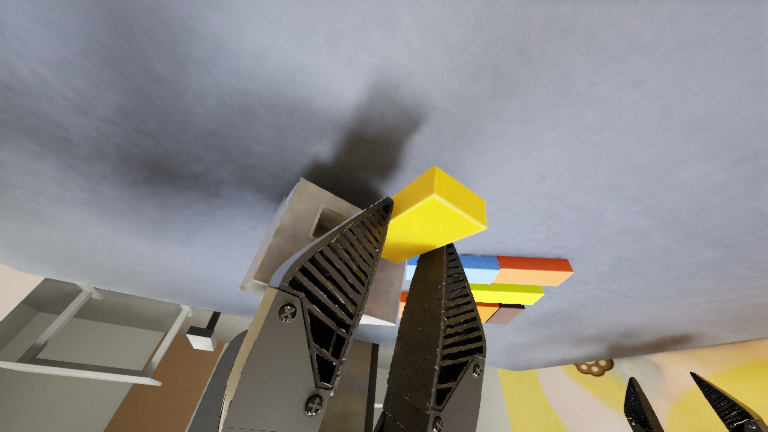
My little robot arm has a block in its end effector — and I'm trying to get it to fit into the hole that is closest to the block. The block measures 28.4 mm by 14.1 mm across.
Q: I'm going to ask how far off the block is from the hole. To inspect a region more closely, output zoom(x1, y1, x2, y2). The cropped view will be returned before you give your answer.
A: zoom(290, 100, 530, 340)
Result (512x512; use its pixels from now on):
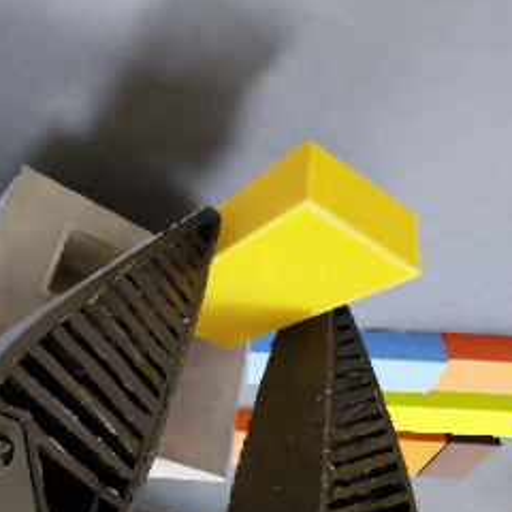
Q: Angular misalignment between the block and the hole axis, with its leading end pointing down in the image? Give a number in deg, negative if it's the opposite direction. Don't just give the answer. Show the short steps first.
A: Leading end at [186, 305]
50 mm back along its center line: [334, 225]
If it were straight, that would be at [339, 243]
The difference has a component of 18.5 px up in the image
At about 5.55 px/mm, that's 18.5 / 5.55 = 3.3 mm
Its back end leans asin(3.3 / 50) = 4° that way, so its leading end points down in the image
Answer: 4
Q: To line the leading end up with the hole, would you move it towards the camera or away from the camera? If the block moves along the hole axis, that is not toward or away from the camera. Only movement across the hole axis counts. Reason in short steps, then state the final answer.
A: Leading end at [186, 305], hole at [117, 283]
Gap along the axis ≈ 12.5 mm
Pushed straight in, it lands at [161, 315]
Its miss has a component of 26.5 px away from the camera
Scale that way ≈ 3.2 px/mm
Offset = 26.5 / 3.2 = 8.3 mm
Answer: towards
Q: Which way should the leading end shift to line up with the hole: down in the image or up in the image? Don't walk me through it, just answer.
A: up
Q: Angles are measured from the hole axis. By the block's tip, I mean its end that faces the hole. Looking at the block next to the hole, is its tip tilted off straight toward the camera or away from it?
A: Its tip is tilted off toward the camera.
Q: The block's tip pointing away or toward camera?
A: toward
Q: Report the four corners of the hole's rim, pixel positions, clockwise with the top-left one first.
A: [72, 225], [177, 278], [161, 340], [46, 290]
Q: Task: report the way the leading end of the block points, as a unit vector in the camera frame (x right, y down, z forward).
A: [-0.56, 0.38, 0.74]
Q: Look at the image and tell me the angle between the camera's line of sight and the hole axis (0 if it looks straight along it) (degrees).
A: 30°
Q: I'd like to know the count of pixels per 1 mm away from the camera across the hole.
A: 3.3
